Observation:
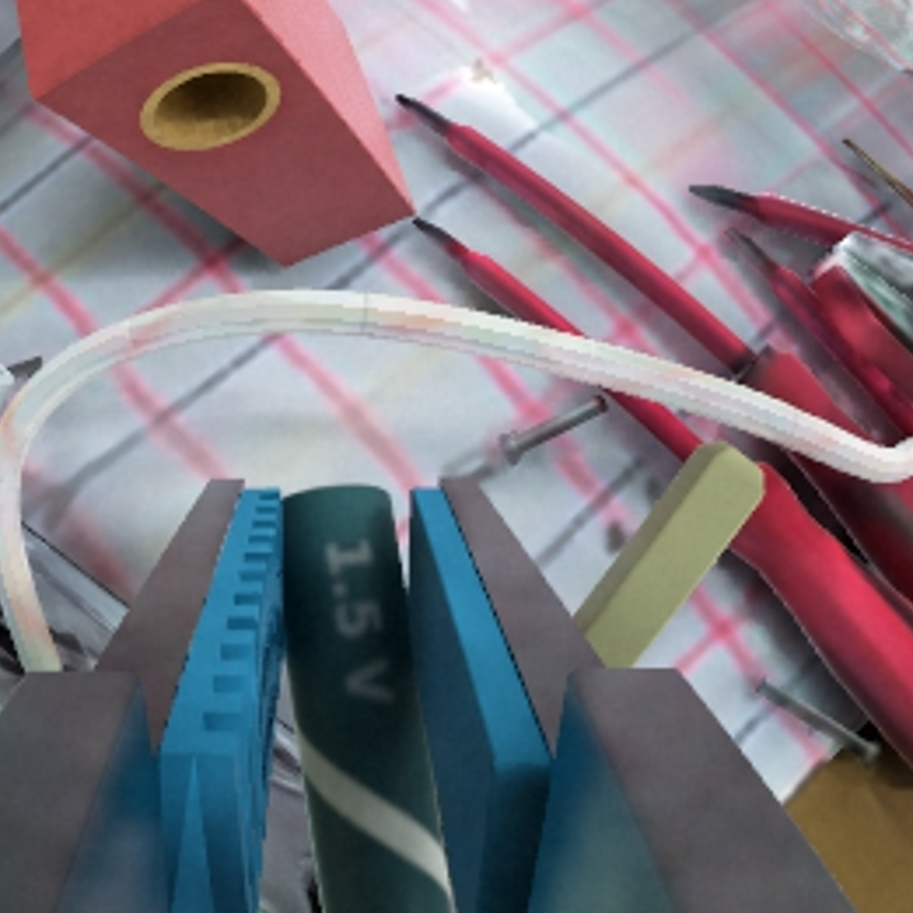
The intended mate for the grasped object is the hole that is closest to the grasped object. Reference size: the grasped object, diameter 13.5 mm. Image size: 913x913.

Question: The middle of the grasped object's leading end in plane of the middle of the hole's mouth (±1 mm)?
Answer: No
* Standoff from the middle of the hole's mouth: 54.6 mm

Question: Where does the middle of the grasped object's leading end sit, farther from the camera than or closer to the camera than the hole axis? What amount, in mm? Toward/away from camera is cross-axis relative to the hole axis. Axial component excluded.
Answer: 1.7 mm closer
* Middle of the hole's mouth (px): (210, 108)
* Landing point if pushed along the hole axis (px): (211, 100)
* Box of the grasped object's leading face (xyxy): [264, 481, 390, 518]

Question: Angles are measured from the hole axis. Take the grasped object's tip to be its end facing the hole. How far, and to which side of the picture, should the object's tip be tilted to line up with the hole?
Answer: 7° to the left

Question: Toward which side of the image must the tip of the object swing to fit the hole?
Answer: Left

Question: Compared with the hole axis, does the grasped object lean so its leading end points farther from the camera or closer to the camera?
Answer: Farther

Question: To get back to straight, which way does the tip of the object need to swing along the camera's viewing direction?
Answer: Toward the camera

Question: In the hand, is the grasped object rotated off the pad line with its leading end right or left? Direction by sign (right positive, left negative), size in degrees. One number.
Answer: -8
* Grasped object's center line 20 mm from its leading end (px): (354, 686)
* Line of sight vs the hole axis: 52°
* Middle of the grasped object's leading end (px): (327, 500)
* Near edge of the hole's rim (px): (200, 74)
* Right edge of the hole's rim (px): (267, 93)
